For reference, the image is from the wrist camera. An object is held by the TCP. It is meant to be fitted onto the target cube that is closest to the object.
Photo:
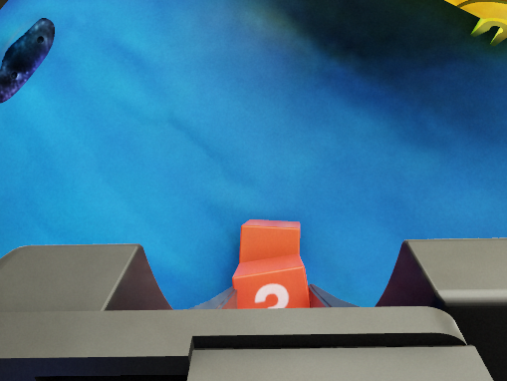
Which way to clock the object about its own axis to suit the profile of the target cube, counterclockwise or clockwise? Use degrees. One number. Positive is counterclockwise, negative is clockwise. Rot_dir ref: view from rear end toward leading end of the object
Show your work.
Across its leading end, its midline runs from (242,295) to (304,285)
Matched to the target cube, that would run from (242,289) to (304,292)
So it's rolled about 11° counterclockwise
So: -11
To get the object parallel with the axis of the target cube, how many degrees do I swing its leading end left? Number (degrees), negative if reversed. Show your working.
Leading end at (273,290)
20 mm back along its center line: (273,303)
If it were straight, that would be at (270,305)
The difference has a component of 3.7 px right
At about 2.37 px/mm, that's 3.7 / 2.37 = 1.6 mm
Its rear end leans asin(1.6 / 20) = 5° that way, so its leading end points left
So: -5
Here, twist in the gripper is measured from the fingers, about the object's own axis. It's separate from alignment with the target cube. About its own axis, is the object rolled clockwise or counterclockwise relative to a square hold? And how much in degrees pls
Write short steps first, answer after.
Across its leading end, its midline runs from (242,295) to (304,285)
Square in the fingers, that would run from (242,291) to (304,290)
So it's rolled about 8° counterclockwise
So: Counterclockwise, 8 degrees
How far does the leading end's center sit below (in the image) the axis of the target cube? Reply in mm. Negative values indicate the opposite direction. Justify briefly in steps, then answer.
Leading end at (273,290), target cube at (268,258)
Gap along the axis ≈ 2.0 mm
Pushed straight on, it lands at (273,289)
Its miss has a component of 31.2 px down in the image
Scale that way ≈ 2.18 px/mm
Offset = 31.2 / 2.18 = 14.3 mm
So: +14.3
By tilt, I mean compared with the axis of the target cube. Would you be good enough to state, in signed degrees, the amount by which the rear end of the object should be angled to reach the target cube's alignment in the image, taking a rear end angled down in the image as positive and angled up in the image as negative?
+2°
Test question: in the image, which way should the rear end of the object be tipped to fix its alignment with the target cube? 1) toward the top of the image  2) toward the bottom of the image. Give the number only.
2
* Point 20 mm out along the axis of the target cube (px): (264,267)
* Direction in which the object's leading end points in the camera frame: [0.02, 0.20, 0.98]
